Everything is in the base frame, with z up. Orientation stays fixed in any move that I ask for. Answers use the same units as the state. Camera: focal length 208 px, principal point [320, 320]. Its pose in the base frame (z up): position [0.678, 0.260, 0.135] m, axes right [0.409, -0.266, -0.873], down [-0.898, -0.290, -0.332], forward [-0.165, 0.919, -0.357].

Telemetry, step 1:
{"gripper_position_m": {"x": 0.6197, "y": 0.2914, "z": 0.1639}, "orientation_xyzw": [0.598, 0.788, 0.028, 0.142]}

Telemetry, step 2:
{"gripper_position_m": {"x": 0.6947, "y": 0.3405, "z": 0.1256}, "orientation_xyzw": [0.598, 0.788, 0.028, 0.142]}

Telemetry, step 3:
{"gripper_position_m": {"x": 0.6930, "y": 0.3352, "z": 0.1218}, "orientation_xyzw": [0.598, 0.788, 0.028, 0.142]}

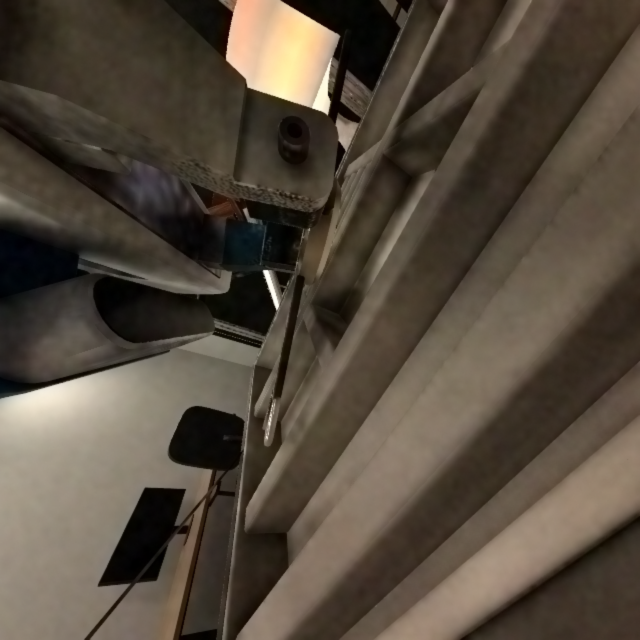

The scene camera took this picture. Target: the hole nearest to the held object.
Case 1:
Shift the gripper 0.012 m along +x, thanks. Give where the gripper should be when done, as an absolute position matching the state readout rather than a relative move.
{"x": 0.7050, "y": 0.3352, "z": 0.1218}

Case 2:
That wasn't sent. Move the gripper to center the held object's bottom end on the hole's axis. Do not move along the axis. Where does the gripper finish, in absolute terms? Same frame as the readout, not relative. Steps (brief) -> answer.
Now at {"x": 0.6930, "y": 0.3352, "z": 0.1218}
Move by {"x": 0.0052, "y": -0.0033, "z": 0.0000}
x: 0.6930 + 0.0052 = 0.6982
y: 0.3352 - 0.0033 = 0.3319
z: 0.1218 + 0.0000 = 0.1218
=> {"x": 0.6982, "y": 0.3319, "z": 0.1218}

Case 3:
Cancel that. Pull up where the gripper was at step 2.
{"x": 0.6947, "y": 0.3405, "z": 0.1256}

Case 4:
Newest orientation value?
[0.598, 0.788, 0.028, 0.142]
